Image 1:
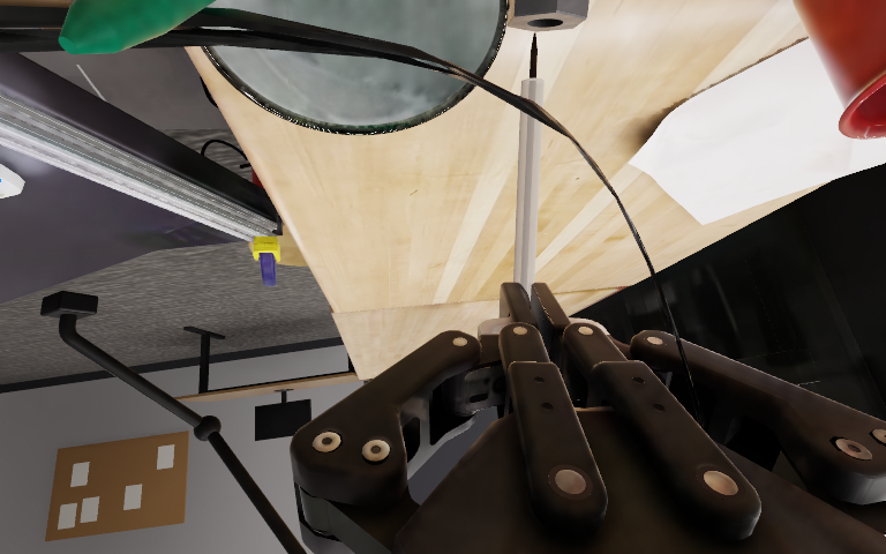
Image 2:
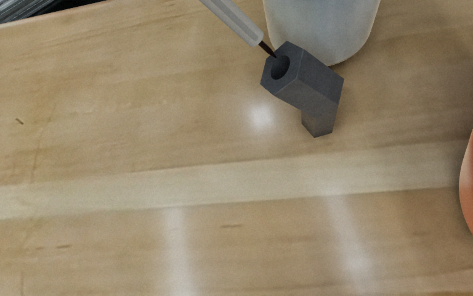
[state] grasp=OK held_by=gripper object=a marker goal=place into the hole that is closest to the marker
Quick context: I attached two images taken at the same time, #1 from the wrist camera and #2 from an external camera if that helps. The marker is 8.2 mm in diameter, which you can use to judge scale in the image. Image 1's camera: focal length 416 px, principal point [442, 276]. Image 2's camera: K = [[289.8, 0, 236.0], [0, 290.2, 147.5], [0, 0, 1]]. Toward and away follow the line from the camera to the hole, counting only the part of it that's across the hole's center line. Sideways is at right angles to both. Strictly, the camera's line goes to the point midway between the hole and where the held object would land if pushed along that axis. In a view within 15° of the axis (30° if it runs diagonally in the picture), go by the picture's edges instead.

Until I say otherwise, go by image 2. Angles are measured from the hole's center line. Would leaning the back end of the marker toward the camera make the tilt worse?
Yes
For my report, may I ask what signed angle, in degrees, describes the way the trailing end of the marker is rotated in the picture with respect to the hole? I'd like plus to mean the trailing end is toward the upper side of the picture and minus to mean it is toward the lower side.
+7°
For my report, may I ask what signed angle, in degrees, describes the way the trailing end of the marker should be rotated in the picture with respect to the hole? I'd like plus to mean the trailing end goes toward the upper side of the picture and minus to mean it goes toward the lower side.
-7°
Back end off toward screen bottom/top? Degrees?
Toward screen top, 7°
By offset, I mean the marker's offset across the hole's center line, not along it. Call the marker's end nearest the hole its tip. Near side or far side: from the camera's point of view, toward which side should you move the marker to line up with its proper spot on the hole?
Near side
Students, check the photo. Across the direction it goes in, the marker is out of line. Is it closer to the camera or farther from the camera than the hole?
Farther
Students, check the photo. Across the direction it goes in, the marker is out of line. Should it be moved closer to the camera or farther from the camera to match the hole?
Closer
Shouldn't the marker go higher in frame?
No
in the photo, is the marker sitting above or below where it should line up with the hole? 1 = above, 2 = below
1
